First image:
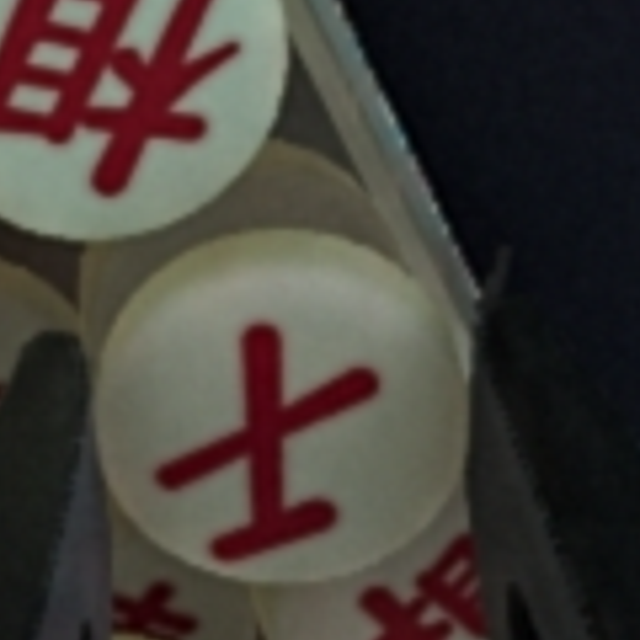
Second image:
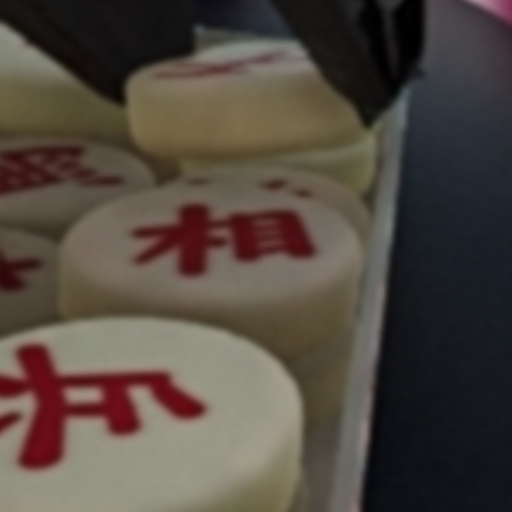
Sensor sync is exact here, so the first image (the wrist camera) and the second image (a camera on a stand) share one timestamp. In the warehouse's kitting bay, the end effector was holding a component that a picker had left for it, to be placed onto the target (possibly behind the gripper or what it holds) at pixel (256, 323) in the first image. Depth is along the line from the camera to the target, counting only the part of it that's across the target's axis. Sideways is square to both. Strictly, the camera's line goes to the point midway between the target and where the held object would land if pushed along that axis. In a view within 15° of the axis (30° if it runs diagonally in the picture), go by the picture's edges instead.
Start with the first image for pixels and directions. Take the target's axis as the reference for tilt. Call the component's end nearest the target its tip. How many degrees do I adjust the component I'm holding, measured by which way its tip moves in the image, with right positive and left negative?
-11°

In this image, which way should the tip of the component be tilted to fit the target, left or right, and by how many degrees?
Left, 11 degrees

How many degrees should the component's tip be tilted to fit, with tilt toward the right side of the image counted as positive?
-11°

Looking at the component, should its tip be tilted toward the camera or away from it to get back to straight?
toward

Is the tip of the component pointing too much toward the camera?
No
